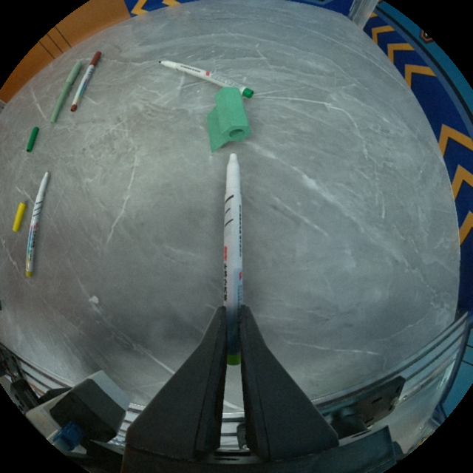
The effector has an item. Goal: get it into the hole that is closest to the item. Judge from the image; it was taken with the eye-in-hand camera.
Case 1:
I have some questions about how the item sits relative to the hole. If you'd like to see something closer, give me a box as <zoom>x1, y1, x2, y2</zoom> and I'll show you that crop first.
<zoom>170, 100, 270, 200</zoom>
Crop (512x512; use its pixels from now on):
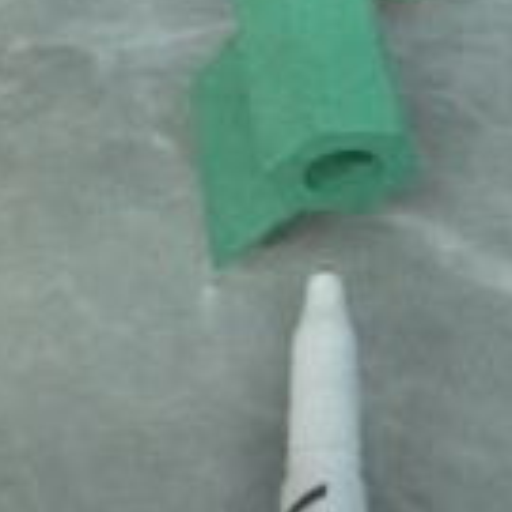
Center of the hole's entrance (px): (343, 173)
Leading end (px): (325, 267)
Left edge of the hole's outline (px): (303, 180)
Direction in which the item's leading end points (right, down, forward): [0.00, -0.98, 0.20]
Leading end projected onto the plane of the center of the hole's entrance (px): (307, 174)
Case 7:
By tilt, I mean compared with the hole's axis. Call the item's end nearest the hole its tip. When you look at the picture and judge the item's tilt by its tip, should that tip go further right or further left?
The tip should go further left.
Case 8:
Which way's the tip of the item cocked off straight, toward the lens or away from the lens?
Away
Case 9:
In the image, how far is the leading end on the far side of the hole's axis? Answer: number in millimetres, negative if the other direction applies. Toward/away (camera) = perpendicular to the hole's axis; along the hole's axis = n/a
-1.4
